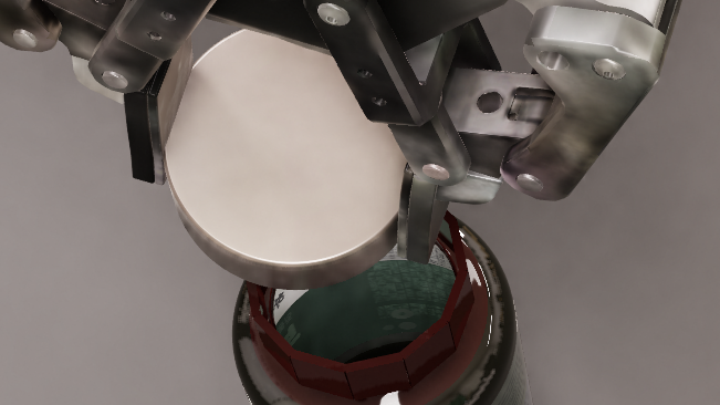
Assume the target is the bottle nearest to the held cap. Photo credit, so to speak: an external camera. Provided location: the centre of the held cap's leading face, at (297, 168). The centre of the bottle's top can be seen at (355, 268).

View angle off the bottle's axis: 28°
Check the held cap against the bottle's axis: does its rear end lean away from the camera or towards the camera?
Towards
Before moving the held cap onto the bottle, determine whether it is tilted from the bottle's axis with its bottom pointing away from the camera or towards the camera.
Away
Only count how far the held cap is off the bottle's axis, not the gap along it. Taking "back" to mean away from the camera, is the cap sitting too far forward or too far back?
too far back
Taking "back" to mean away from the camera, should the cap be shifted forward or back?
forward
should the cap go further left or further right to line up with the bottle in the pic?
further right
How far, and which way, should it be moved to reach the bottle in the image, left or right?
5.3 mm right
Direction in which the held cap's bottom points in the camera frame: [0.02, 0.32, 0.95]
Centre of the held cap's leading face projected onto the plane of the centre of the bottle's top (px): (306, 195)
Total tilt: 12°
